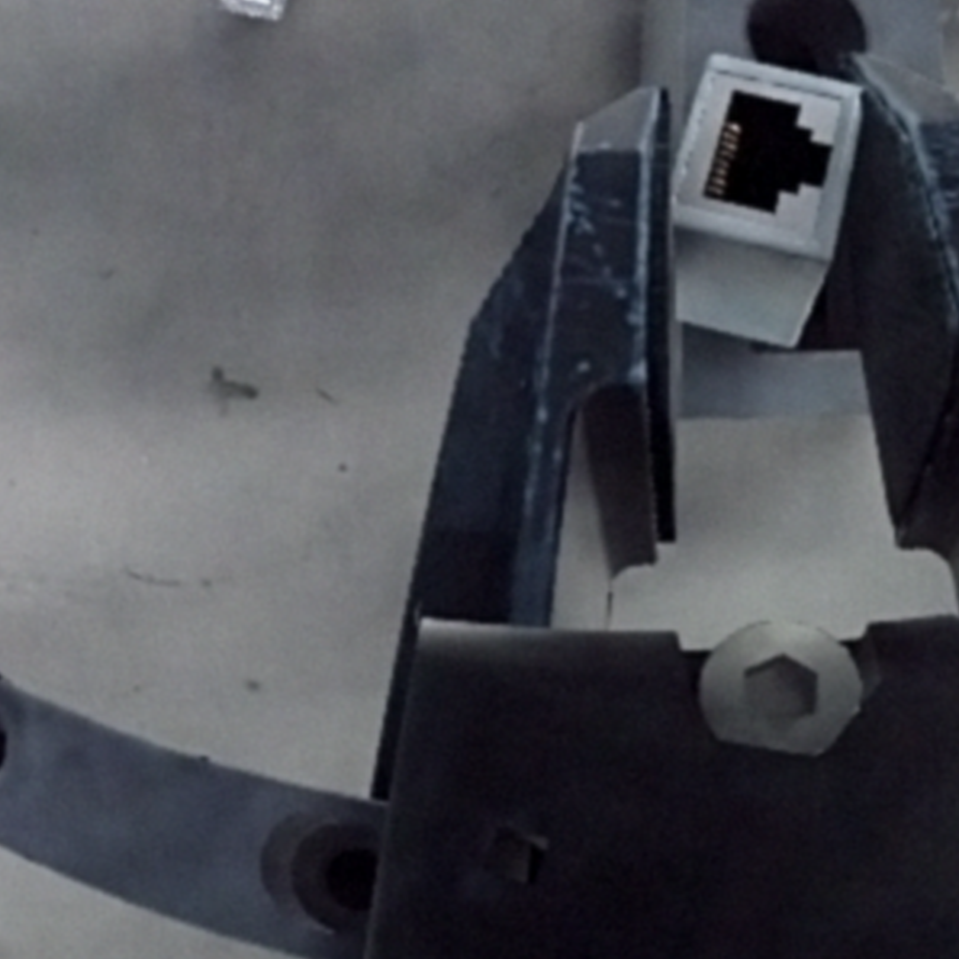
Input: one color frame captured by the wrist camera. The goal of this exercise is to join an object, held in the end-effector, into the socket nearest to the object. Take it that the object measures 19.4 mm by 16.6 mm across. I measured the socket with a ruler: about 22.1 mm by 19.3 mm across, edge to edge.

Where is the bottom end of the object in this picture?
(748, 265)
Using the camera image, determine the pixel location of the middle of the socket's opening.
(816, 274)
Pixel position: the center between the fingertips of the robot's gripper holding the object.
(750, 93)
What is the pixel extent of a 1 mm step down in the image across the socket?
7.0
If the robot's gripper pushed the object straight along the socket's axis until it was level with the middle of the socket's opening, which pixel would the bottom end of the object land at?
(737, 269)
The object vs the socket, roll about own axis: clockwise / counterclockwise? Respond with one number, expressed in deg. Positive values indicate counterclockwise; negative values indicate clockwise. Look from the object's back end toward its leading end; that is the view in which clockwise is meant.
-16
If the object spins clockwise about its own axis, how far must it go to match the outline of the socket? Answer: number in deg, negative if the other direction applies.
-16
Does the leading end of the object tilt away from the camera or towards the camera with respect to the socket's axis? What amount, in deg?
Away, 9°
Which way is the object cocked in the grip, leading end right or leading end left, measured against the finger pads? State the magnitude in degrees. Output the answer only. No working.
Right, 1°
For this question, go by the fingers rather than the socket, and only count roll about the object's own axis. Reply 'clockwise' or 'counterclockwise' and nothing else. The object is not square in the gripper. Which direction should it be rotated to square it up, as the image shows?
counterclockwise
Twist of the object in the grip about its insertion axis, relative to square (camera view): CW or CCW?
CW
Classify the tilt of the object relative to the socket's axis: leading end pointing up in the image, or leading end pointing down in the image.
Down
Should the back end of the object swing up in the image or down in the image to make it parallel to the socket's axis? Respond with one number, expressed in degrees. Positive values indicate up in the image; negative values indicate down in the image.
-16
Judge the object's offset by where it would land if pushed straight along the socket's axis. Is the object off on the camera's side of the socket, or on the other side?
the camera's side
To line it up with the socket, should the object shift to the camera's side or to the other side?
the other side
